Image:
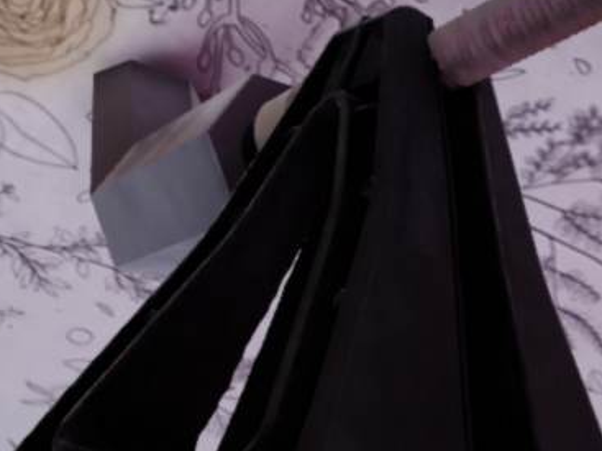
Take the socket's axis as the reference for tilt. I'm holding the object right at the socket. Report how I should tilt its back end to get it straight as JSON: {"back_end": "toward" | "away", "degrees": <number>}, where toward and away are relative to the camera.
{"back_end": "toward", "degrees": 8}
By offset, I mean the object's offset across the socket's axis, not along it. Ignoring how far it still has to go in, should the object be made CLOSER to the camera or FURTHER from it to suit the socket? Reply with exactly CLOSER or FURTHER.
FURTHER
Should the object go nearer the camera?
No
